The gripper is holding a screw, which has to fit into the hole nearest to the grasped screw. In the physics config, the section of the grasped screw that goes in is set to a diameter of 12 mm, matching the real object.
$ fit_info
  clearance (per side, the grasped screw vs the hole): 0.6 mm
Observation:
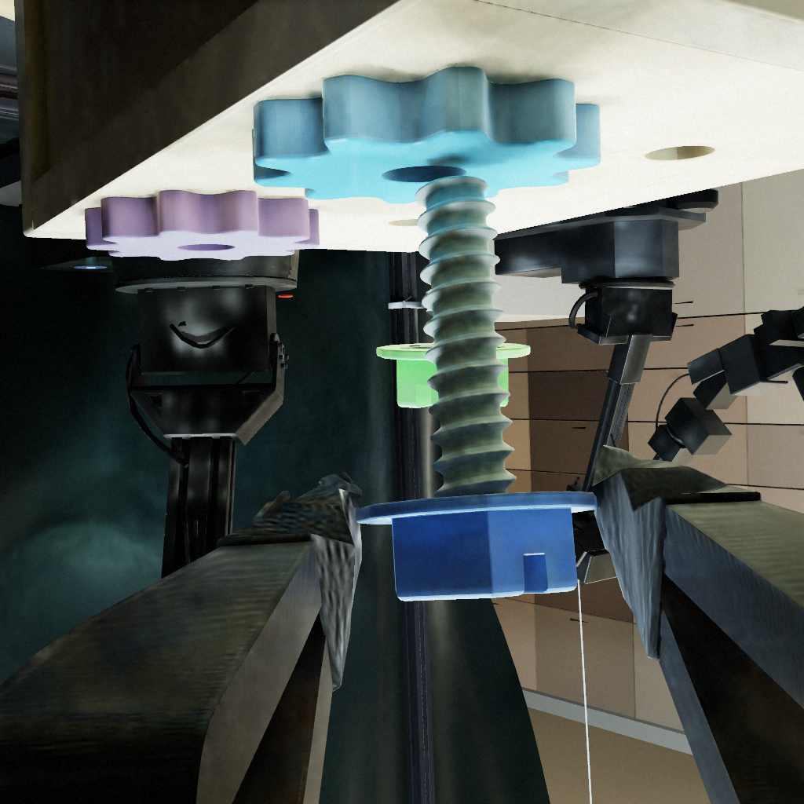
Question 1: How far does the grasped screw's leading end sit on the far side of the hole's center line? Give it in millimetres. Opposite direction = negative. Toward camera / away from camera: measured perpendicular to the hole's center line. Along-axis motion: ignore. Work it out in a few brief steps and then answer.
Leading end at (450, 186), hole at (423, 174)
Gap along the axis ≈ 3.3 mm
Pushed straight in, it lands at (450, 163)
Its miss has a component of 9.8 px closer to the camera
Scale that way ≈ 1.32 px/mm
Offset = 9.8 / 1.32 = 7.4 mm
So: -7.4
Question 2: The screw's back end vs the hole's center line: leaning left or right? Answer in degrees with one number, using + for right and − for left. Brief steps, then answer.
Leading end at (450, 186)
50 mm back along its center line: (474, 524)
If it were straight, that would be at (461, 520)
The difference has a component of 11.0 px right
At about 6.89 px/mm, that's 11.0 / 6.89 = 1.6 mm
Its back end leans asin(1.6 / 50) = 2° that way, so its leading end points left
So: 2
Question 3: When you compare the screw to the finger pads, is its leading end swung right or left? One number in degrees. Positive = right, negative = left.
0
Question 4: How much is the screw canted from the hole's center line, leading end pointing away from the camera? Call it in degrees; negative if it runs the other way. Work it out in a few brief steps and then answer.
If it were straight, the screw would be seen about 80° from end-on
It's seen about 68° from end-on
Its back end leans 80 - 68 = 12° closer to the camera, so its leading end points farther from the camera
So: 12
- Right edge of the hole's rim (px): (466, 173)
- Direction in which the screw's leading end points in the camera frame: [-0.06, -0.99, 0.16]
